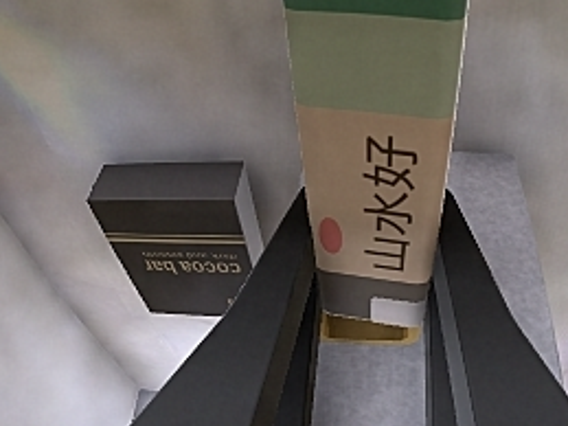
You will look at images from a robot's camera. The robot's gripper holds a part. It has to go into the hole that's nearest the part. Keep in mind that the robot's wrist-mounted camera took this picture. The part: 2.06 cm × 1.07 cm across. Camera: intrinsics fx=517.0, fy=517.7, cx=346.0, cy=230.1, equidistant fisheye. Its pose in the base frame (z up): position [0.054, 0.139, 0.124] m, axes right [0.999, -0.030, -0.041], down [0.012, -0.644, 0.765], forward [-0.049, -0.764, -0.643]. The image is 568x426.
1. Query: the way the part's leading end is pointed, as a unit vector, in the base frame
[0.00, -1.00, 0.01]
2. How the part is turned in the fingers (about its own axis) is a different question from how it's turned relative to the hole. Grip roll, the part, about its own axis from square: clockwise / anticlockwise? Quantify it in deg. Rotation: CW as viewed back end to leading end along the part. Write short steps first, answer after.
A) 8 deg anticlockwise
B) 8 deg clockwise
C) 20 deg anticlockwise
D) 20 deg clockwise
Across its leading end, its midline runs from [326, 297] to [423, 311]
Square in the fingers, that would run from [325, 303] to [423, 306]
So it's rolled about 8° clockwise
So: B
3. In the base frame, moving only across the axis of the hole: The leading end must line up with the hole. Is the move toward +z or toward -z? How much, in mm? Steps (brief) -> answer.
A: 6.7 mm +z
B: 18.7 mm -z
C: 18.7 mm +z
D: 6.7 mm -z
Move to the right ≈ -1.8 mm, along [1.00, 0.00, 0.00]
Move away from the viewer ≈ 6.7 mm, along [0.00, 0.00, -1.00]
z: -1.8 × 0.0 + 6.7 × -1.0 = -6.7 mm
So: D
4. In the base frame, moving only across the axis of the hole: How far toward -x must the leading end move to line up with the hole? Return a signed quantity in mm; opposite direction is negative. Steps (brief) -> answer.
Move to the right ≈ -1.8 mm, along [1.00, 0.00, 0.00]
Move away from the viewer ≈ 6.7 mm, along [0.00, 0.00, -1.00]
x: -1.8 × 1.0 + 6.7 × 0.0 = -1.8 mm
So: +1.8
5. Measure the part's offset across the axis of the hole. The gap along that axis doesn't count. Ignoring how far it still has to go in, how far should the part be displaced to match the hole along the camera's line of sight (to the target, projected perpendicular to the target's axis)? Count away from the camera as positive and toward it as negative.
+6.7 mm
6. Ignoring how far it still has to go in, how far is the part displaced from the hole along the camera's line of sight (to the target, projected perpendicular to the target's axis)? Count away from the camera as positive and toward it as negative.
-6.7 mm
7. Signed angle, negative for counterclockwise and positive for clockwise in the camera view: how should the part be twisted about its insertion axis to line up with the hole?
-9°
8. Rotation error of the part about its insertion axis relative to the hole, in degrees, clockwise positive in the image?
+9
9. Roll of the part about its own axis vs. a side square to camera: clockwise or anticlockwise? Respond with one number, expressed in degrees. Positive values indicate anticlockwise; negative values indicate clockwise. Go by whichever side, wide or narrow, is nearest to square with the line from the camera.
-9
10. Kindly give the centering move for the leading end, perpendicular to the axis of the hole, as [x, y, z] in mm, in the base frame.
[-1.8, 0.0, -6.7]
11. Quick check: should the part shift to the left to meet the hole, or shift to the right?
It should shift to the left.
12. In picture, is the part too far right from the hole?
Yes
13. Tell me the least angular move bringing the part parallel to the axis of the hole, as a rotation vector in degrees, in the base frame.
[0, 0, 0]
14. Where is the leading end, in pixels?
[374, 304]
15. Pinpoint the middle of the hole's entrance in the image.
[366, 318]
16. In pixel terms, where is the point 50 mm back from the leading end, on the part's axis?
[377, 90]
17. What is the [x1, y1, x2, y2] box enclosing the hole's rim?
[319, 298, 411, 340]
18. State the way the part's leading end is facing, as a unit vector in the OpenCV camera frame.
[0.03, 0.65, 0.76]
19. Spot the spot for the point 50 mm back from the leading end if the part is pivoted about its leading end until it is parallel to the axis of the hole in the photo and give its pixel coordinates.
[379, 92]
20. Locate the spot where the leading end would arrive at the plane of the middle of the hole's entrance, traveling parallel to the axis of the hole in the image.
[373, 344]
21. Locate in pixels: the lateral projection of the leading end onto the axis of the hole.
[366, 277]
